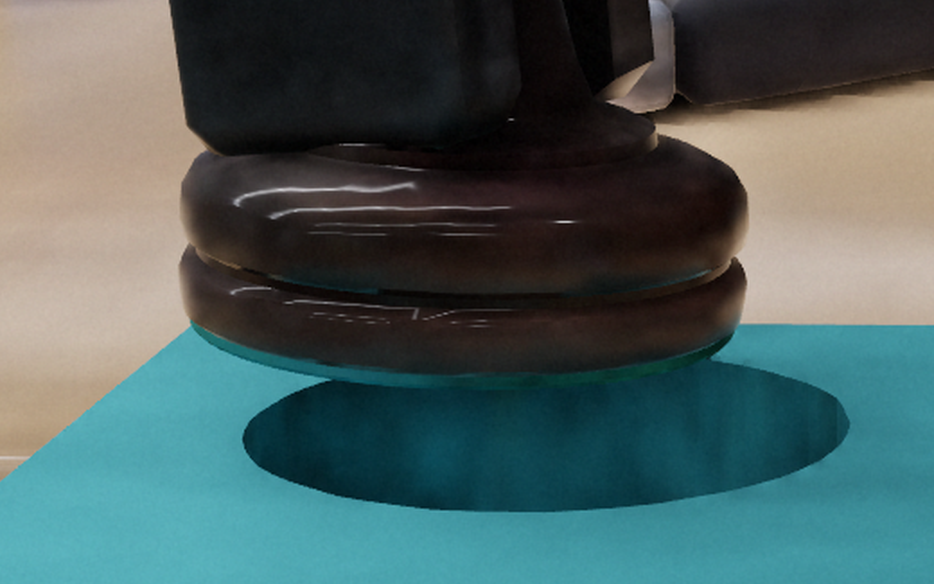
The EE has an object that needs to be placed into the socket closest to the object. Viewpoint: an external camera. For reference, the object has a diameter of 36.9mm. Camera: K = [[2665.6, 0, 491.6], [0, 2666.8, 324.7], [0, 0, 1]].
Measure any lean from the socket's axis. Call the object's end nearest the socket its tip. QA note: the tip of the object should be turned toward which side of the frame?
Right
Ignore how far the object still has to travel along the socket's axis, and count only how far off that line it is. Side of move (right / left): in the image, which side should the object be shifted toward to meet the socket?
Right
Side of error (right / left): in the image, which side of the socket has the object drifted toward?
Left
